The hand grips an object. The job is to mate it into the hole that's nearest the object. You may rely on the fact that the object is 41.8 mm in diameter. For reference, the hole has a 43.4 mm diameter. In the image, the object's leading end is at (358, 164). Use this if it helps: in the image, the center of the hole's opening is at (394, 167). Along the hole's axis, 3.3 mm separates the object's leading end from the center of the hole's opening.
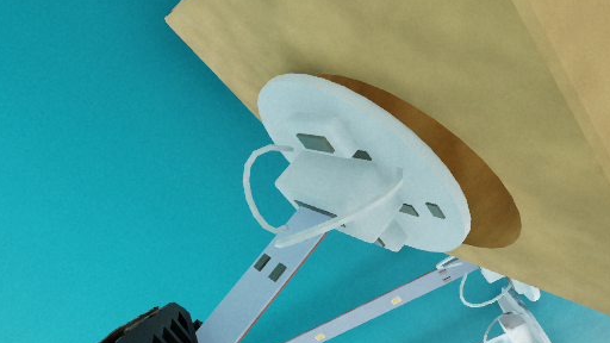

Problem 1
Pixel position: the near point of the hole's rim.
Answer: (438, 122)
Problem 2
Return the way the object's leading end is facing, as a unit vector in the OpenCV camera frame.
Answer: [0.64, -0.75, 0.19]
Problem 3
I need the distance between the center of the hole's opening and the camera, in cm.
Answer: 8.3 cm
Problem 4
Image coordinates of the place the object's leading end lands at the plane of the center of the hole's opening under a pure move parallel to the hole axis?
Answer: (369, 150)
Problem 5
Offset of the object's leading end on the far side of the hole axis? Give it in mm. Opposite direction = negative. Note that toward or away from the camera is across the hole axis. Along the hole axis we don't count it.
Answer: 0.6
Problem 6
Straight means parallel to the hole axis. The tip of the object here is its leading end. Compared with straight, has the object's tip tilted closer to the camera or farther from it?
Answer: Farther from the camera.
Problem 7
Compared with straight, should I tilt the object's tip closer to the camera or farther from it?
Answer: Closer to the camera.
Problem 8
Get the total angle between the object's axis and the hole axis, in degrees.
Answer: 3.6°
